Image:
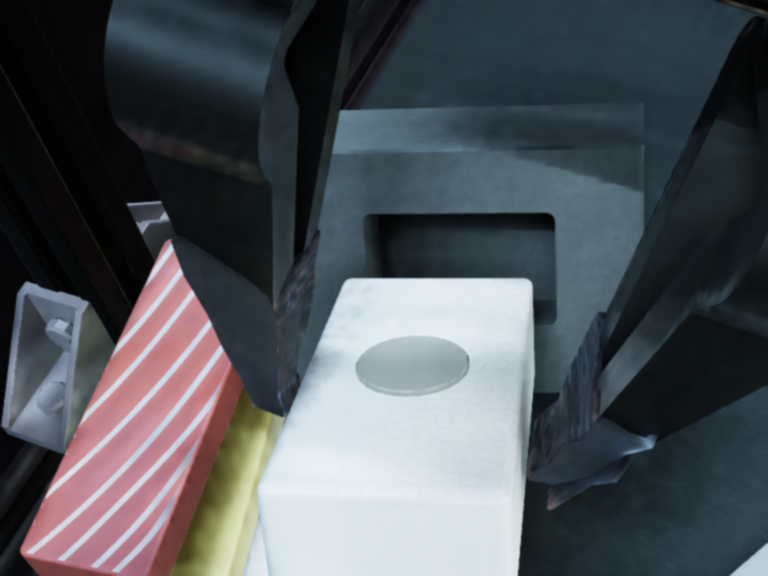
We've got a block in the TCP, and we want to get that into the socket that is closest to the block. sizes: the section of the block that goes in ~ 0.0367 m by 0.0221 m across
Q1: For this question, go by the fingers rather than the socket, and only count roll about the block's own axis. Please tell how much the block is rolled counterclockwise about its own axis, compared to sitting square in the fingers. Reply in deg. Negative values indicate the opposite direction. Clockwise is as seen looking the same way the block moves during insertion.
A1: 18
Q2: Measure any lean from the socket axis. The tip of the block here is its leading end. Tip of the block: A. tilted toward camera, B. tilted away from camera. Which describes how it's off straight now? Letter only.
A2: A
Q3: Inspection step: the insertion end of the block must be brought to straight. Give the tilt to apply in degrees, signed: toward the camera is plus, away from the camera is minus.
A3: -4°
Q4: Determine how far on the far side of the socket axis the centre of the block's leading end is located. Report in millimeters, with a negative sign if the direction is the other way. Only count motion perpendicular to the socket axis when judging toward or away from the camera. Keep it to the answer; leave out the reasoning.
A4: 10
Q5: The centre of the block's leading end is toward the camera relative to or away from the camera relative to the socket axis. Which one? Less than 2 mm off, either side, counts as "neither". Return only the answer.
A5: Away
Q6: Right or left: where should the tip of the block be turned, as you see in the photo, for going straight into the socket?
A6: right
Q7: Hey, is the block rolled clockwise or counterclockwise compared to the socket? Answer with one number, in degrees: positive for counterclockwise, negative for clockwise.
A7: -1
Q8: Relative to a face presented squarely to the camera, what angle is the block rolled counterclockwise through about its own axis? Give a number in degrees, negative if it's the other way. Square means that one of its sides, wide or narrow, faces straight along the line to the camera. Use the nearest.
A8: 15
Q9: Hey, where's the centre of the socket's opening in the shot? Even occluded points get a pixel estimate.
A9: (459, 269)
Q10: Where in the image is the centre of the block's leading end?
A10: (440, 326)
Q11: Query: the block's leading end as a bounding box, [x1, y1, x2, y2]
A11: [343, 275, 535, 376]
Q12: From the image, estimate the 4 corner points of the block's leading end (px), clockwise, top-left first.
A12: (343, 275), (532, 275), (535, 376), (353, 373)
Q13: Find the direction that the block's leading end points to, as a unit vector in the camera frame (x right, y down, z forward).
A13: [0.15, -0.44, 0.89]
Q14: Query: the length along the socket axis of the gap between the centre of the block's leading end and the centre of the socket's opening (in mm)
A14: 7 mm
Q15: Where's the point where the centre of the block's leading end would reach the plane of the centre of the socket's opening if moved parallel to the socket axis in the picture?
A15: (445, 313)
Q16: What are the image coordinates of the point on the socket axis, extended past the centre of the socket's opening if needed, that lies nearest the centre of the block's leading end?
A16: (454, 281)
